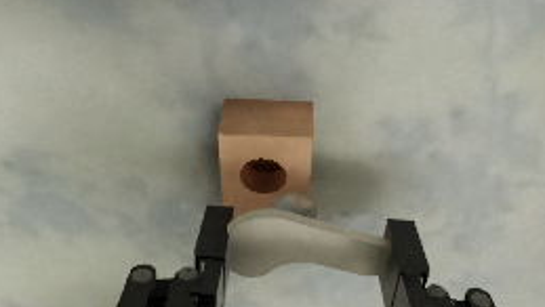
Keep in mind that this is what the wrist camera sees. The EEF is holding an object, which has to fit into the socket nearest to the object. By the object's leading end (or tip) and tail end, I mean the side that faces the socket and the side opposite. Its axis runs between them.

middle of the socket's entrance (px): (263, 176)
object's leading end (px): (295, 202)
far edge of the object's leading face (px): (294, 215)
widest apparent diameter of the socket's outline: 48 px
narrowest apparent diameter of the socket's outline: 35 px
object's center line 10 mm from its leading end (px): (295, 230)
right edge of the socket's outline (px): (287, 178)
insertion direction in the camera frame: [0.03, -0.68, 0.73]
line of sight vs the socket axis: 43°
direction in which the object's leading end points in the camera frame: [0.01, -0.69, 0.72]
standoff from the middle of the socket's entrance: 12.3 mm
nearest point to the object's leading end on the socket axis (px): (260, 206)
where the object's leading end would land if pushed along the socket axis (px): (296, 173)

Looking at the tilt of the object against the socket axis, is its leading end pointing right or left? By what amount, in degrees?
1° left
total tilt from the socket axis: 1°
